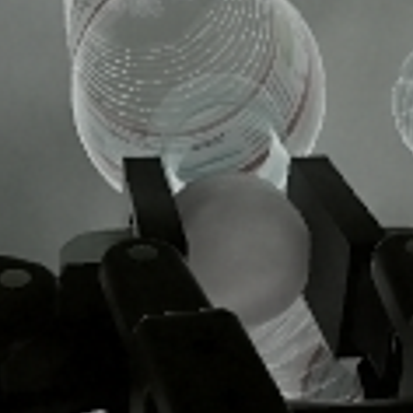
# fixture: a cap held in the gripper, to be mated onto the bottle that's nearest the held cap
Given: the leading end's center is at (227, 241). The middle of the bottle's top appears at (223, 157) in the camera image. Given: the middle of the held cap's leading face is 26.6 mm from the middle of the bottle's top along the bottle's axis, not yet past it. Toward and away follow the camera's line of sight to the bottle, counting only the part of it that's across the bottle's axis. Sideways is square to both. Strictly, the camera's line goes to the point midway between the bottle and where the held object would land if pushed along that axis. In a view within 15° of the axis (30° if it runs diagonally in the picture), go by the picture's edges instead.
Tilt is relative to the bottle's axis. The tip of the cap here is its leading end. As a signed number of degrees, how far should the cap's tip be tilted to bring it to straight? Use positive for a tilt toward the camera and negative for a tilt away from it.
+11.5°
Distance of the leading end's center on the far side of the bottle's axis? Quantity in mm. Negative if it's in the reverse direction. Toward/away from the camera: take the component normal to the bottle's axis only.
3
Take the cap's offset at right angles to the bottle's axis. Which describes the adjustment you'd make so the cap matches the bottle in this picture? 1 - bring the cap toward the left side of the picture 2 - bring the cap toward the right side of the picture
2
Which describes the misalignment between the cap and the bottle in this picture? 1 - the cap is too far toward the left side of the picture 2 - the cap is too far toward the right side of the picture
1
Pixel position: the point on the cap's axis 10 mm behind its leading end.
(238, 260)
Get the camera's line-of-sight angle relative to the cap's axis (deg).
21.9°
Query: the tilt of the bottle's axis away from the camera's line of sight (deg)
27.9°
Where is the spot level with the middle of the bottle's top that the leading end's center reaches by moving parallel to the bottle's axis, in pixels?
(203, 178)
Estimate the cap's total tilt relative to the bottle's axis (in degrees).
12.3°
